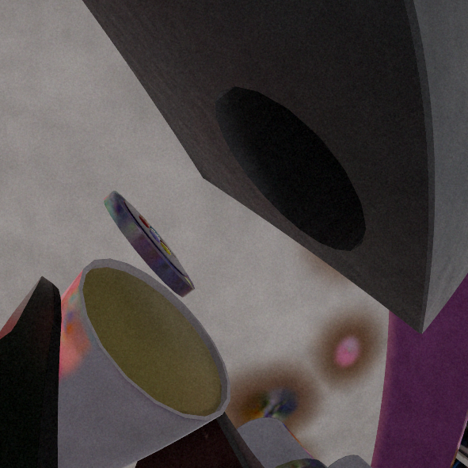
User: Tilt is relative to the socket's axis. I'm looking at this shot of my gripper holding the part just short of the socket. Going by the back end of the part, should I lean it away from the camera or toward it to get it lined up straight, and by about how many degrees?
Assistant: Toward the camera, 17°
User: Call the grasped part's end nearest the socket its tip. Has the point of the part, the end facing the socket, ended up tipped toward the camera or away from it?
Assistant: Toward the camera
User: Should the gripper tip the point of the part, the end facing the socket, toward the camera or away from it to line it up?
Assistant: Away from it
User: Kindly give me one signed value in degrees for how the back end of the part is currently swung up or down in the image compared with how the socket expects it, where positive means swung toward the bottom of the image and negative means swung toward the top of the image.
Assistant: +2°
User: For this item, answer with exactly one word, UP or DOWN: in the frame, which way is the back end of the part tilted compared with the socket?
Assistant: DOWN
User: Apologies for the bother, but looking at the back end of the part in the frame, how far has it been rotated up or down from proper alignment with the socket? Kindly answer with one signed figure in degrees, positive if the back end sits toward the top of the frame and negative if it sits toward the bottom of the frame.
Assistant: -2°
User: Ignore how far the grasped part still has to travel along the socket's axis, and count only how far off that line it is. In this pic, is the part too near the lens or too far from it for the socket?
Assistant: Too near
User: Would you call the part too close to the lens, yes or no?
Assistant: Yes
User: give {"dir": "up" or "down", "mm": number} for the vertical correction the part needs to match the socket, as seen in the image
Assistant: {"dir": "up", "mm": 9}
